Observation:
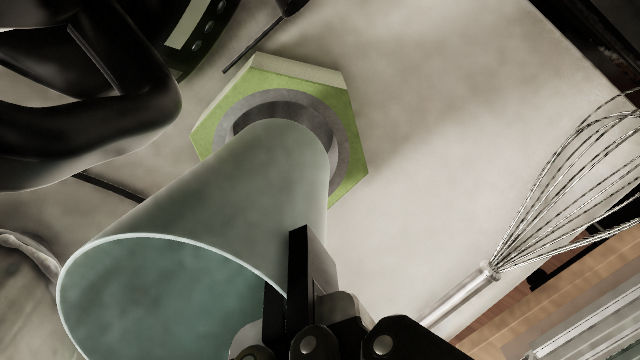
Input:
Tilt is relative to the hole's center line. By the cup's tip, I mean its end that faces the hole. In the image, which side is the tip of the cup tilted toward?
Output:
Right

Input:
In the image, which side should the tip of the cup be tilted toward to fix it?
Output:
Left

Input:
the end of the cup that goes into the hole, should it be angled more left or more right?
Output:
left

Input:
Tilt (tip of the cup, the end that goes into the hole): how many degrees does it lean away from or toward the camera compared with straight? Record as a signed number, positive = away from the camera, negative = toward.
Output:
-3°

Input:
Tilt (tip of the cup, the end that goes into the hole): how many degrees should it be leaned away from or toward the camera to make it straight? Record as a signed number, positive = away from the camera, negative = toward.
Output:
3°

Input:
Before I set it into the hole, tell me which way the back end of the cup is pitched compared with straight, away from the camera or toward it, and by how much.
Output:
Away from the camera by 3°
